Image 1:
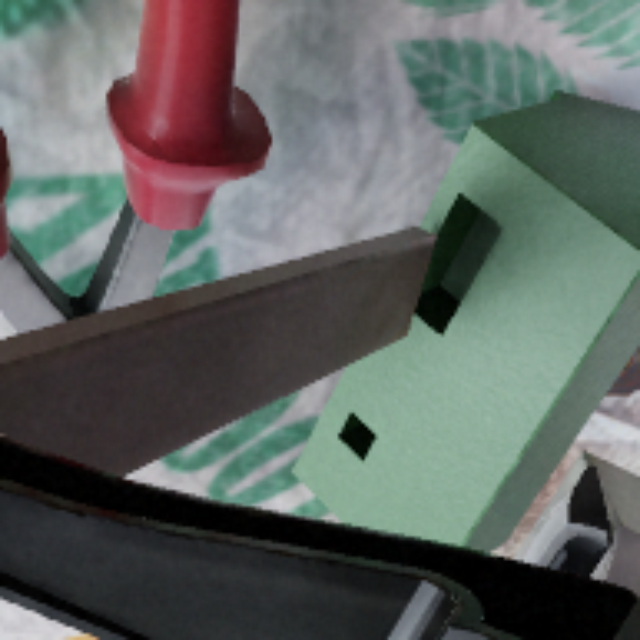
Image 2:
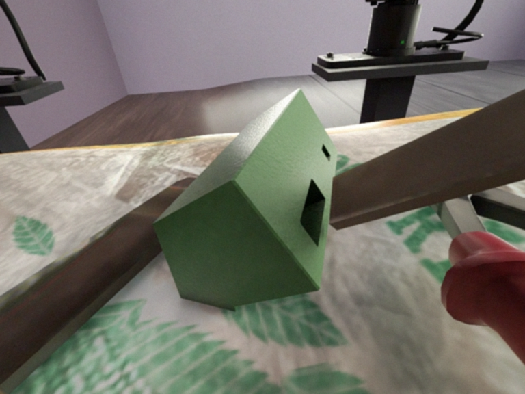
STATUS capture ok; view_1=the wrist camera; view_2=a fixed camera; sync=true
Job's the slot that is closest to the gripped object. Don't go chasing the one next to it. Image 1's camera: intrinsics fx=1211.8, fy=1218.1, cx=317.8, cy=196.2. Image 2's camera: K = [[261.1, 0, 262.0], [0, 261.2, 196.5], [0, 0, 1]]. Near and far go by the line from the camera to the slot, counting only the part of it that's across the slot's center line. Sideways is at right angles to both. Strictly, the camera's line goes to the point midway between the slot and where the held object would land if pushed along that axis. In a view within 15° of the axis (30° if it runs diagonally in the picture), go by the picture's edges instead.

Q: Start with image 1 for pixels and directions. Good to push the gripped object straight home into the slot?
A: Not yet. Tilt the gripped object's back end 11 degrees farther from the camera, pivoting on its leading end. Roll it 15 degrees clockwise, as seen from its back end. Shift the gripped object 5.7 mm closer to the camera. Then guide it straight in.
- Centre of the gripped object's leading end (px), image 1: [412, 282]
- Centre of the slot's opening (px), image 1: [450, 266]
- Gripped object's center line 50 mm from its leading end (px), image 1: [272, 337]
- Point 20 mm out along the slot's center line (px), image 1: [387, 293]
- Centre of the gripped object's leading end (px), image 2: [333, 202]
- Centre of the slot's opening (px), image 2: [314, 208]
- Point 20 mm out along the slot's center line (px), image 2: [372, 186]
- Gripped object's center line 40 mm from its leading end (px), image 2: [470, 151]
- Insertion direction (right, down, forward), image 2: [-0.77, 0.36, 0.53]
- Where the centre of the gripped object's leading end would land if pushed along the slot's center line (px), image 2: [320, 207]
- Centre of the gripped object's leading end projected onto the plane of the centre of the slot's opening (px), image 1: [427, 275]
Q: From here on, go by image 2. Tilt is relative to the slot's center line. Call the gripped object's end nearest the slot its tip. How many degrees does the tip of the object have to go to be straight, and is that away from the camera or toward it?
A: 11°, toward the camera
